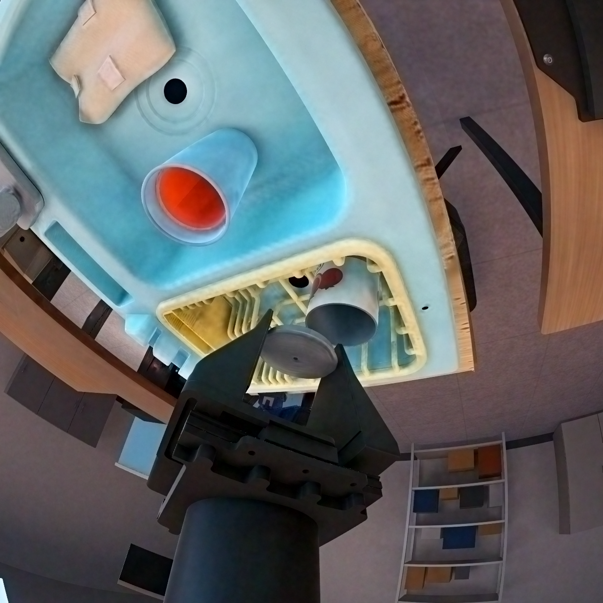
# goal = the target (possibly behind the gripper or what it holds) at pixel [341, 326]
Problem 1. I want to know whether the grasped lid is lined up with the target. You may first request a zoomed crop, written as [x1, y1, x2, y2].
[180, 210, 410, 440]
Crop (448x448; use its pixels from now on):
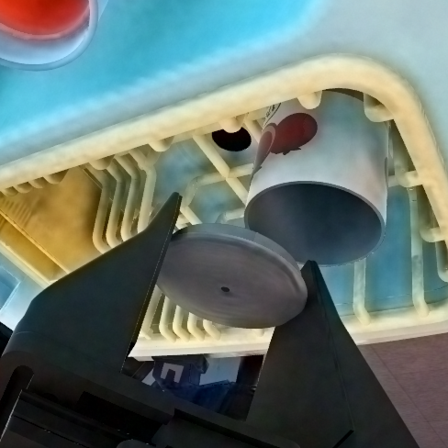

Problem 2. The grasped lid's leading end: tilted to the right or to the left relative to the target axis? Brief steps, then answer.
Leading end at x=232, y=268
10 mm back along its center line: x=223, y=296
If it were straight, that would be at x=225, y=297
The difference has a component of 2.0 px to the left
At about 3.53 px/mm, that's 2.0 / 3.53 = 0.6 mm
Its back end leans asin(0.6 / 10) = 3° that way, so its leading end points to the right
Final answer: Right

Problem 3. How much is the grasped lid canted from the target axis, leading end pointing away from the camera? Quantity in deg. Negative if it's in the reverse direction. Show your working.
If it were straight, the grasped lid would be seen about 59° from end-on
It's seen about 57° from end-on
Its back end leans 59 - 57 = 2° nearer to the camera, so its leading end points further from the camera
Final answer: 2

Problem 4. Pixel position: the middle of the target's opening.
x=314, y=226

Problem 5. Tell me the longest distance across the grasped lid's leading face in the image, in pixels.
141 px

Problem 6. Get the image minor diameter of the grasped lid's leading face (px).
77 px

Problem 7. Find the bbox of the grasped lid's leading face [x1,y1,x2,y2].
[164, 222, 301, 306]

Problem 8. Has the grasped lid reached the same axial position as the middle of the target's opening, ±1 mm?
No

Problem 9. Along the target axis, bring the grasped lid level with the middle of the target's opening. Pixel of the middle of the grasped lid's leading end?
x=243, y=215

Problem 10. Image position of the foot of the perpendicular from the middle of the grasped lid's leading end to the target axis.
x=307, y=280
